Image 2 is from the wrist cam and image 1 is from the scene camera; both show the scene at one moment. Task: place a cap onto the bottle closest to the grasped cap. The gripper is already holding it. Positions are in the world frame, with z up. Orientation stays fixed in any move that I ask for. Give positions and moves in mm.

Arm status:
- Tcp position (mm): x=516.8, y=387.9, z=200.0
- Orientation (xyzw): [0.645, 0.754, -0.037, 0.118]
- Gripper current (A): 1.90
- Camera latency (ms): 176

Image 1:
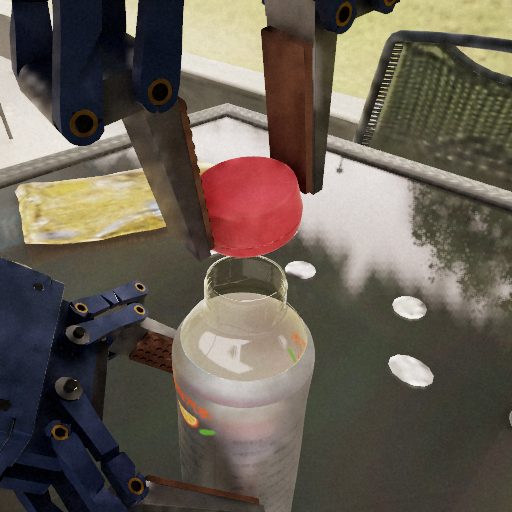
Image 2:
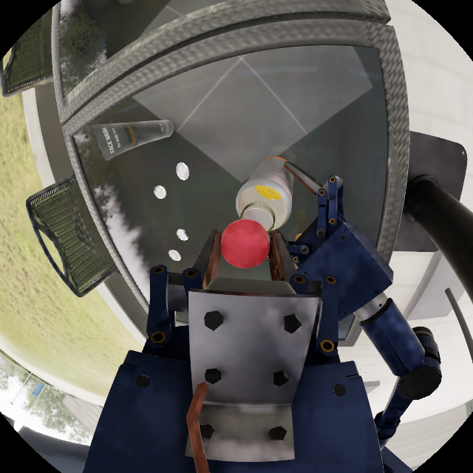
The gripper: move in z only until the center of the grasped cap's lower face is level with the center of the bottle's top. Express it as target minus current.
x=0.0, y=0.0, z=-18.1

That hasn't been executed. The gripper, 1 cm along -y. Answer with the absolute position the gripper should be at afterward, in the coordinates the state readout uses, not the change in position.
x=516.8, y=377.9, z=200.0

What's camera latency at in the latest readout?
176 ms
